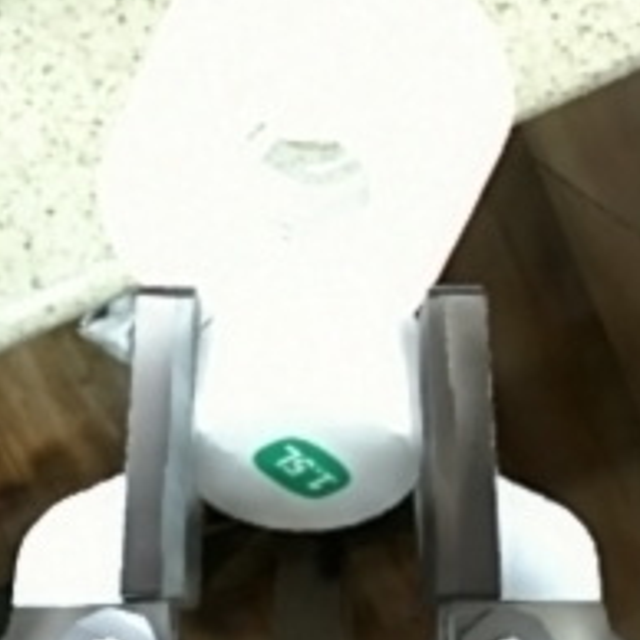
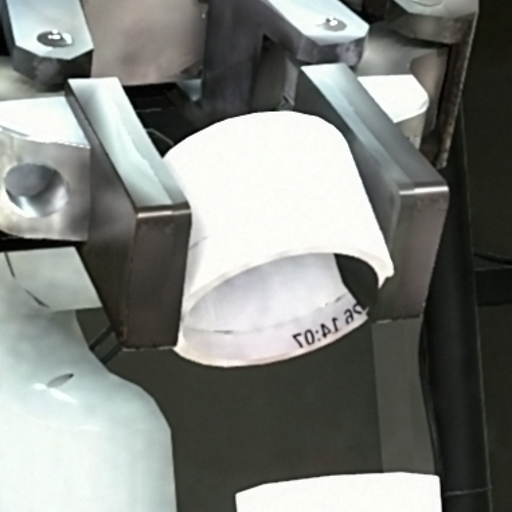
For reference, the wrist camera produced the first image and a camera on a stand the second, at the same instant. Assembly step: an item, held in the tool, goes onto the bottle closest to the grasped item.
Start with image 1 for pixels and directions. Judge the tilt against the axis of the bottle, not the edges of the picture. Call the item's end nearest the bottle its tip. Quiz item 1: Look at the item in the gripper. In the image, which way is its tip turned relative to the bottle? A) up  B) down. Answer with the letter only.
A
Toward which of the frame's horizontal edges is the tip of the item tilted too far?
Toward the top edge
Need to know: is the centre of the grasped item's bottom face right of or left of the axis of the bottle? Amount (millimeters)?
0 mm
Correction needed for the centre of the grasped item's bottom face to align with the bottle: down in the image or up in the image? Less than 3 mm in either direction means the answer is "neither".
Up
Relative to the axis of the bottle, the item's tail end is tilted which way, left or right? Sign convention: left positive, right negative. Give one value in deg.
0.4
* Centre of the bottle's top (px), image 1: (308, 202)
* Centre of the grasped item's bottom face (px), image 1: (305, 340)
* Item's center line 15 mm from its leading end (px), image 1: (304, 426)
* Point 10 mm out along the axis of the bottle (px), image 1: (307, 214)
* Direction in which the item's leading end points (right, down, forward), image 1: [-0.02, -0.66, 0.75]
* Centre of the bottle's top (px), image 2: (337, 485)
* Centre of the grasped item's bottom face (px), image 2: (280, 309)
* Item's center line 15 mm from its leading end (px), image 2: (253, 216)
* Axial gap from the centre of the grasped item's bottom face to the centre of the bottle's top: 23 mm
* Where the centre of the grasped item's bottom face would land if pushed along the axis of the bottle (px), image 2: (295, 479)
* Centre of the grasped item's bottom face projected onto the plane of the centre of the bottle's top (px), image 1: (306, 294)
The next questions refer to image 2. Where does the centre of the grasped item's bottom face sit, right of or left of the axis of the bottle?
Left
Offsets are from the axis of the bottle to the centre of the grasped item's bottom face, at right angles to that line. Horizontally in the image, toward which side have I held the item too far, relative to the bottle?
The left.
